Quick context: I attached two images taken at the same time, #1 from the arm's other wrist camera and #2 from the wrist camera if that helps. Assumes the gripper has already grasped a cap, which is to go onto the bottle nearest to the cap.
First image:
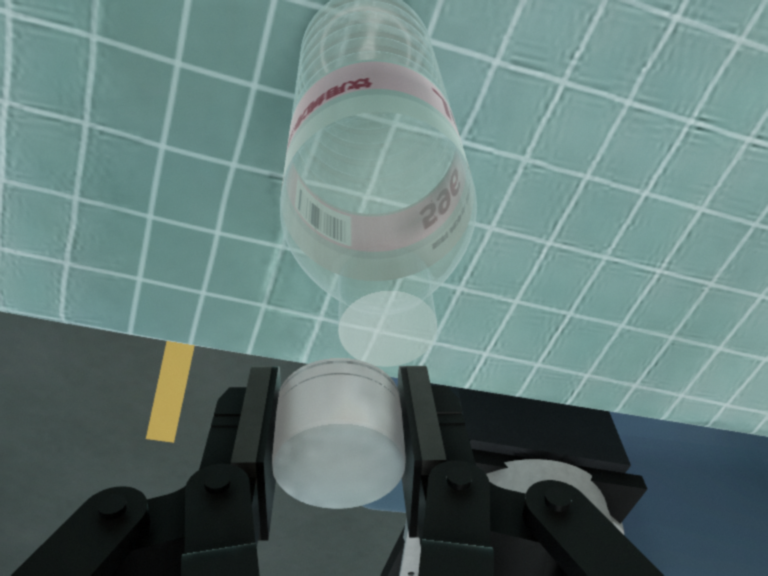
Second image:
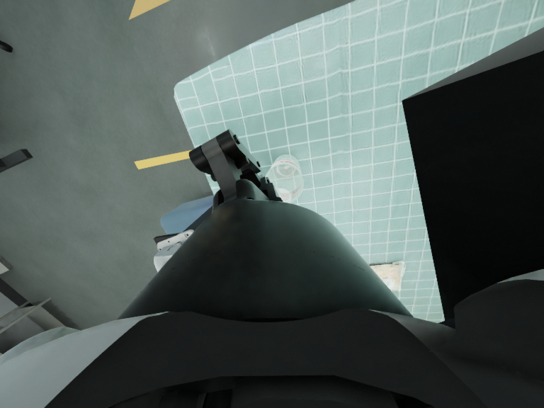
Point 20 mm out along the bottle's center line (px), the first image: [392, 384]
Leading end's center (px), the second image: [268, 197]
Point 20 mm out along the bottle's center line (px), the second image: [280, 204]
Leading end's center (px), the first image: [339, 402]
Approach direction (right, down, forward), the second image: [0.11, -0.39, 0.91]
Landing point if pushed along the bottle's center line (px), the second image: [269, 192]
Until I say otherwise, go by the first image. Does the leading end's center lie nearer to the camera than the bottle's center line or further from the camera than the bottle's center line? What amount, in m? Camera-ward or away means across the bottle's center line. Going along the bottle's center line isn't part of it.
Further, 0.0090 m
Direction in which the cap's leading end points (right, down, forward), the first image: [-0.05, -0.60, 0.80]
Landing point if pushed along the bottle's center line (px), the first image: [339, 357]
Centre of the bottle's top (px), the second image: [281, 198]
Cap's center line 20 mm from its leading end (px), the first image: [339, 466]
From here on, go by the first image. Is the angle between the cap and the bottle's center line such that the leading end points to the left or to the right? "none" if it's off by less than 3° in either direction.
none
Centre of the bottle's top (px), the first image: [388, 330]
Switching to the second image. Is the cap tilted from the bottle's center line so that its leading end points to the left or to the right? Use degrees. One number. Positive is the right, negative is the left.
0
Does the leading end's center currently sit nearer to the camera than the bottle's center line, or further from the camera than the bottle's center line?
Nearer
